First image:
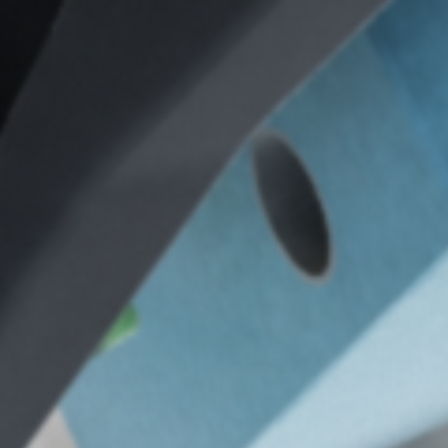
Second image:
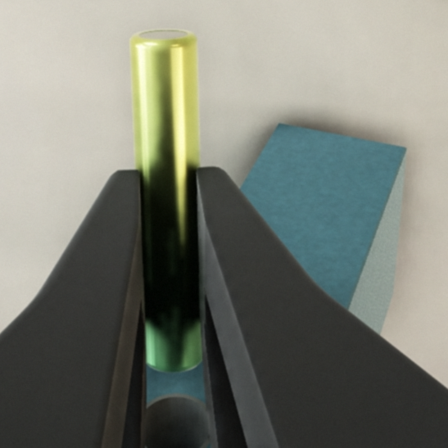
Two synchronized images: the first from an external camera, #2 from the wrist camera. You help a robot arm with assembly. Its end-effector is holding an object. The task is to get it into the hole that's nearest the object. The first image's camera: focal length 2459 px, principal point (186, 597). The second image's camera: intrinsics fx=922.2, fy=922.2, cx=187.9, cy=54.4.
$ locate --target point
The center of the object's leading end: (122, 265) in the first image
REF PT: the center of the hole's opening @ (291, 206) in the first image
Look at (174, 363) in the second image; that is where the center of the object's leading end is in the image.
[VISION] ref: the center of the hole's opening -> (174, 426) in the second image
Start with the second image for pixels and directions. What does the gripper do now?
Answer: Tilt the object's back end 16.4 degrees toward the camera, pivoting on its leading end. Then guide it straight in.
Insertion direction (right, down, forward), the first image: [0.88, -0.40, 0.27]
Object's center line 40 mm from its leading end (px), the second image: (163, 46)
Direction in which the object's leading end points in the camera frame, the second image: [0.03, 0.98, 0.21]
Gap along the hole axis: 11.8 mm
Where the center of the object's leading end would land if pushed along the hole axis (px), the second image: (177, 428)
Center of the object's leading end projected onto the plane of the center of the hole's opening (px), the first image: (288, 197)
